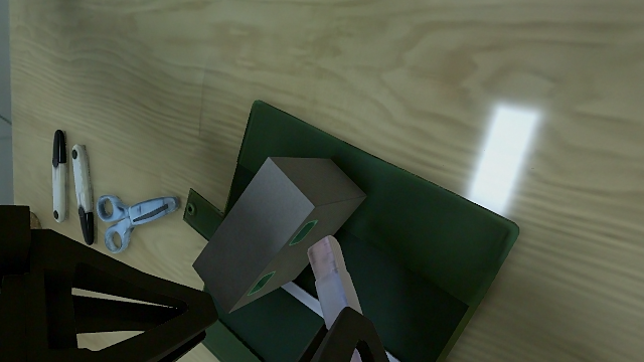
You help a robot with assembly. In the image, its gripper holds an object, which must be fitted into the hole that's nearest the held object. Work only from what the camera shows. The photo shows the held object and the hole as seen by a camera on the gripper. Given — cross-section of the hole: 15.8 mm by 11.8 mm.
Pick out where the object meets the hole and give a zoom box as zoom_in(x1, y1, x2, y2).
zoom_in(250, 200, 400, 350)
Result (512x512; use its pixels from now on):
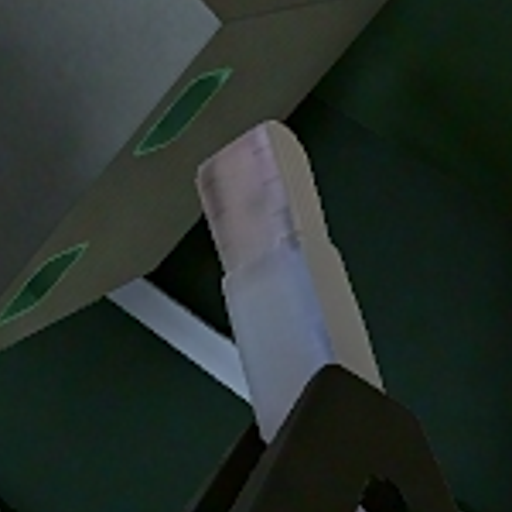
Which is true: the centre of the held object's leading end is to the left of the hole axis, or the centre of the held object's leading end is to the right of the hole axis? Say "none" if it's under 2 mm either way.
right
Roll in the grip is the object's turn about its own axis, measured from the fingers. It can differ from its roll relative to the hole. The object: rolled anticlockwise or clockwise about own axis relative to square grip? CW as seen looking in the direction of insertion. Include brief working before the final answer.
Across its leading end, its midline runs from (209, 169) to (281, 121)
Square in the fingers, that would run from (217, 172) to (273, 118)
So it's rolled about 14° clockwise
Answer: clockwise
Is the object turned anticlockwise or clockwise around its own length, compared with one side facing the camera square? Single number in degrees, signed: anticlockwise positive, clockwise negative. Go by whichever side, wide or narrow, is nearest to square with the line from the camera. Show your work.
Across its leading end, its midline runs from (209, 169) to (281, 121)
Square to the camera, that would run from (199, 159) to (290, 131)
So it's rolled about 30° anticlockwise
Answer: 30
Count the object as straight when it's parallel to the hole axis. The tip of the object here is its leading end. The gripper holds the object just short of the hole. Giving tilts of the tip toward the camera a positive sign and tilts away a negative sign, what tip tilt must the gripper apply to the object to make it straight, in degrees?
+23°
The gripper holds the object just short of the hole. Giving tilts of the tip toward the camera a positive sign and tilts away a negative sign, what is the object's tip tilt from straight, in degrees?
-23°
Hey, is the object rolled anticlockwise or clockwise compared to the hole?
clockwise
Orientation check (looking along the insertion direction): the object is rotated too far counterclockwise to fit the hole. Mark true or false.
False
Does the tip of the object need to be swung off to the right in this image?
No.
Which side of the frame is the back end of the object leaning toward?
Left
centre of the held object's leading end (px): (244, 145)
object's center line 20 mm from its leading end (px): (280, 266)
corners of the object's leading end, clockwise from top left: (190, 161), (263, 111), (298, 130), (226, 178)
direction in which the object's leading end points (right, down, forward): [-0.24, -0.71, 0.66]
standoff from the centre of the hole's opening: 10.0 mm
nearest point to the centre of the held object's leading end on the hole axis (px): (227, 161)
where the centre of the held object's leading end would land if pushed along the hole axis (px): (201, 96)
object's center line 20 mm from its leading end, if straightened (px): (336, 249)
